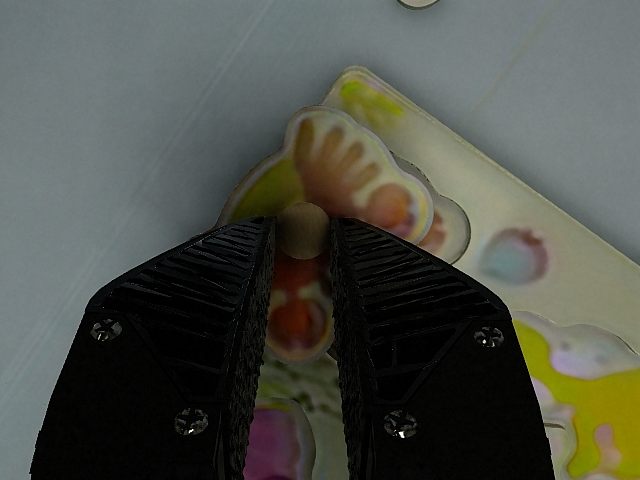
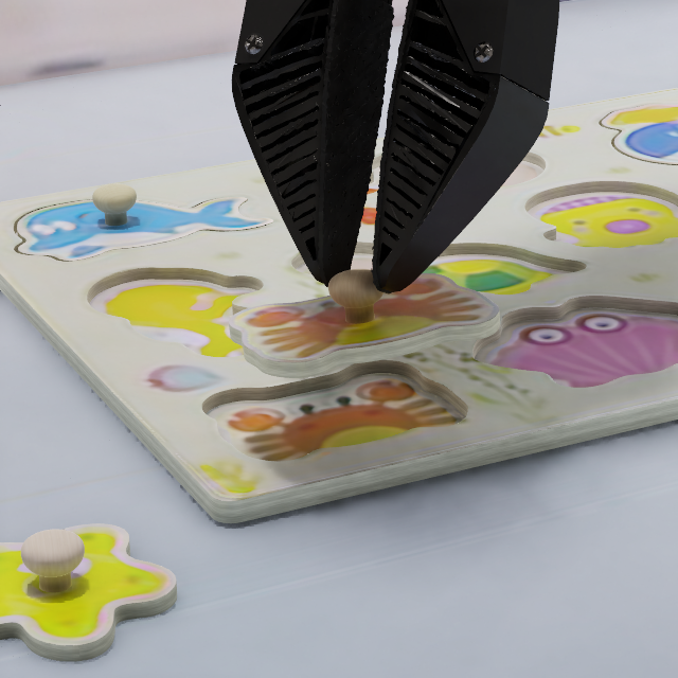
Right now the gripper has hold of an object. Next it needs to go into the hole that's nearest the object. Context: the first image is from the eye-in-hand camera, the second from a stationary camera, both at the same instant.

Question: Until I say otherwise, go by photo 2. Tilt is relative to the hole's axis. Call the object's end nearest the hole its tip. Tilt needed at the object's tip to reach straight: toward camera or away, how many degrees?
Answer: Away, 3°
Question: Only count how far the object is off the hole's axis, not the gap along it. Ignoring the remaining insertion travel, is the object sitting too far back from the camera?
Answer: No.
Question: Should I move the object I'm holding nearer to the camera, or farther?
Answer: I should move it farther.
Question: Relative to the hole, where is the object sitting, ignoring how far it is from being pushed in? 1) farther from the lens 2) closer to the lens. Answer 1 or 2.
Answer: 2
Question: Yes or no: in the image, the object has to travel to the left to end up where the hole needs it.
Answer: Yes
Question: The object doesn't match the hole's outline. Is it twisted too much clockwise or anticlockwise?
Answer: clockwise
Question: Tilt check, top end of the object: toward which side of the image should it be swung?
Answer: Right
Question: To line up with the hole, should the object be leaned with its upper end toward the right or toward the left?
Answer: Its upper end should be leaned toward the right.
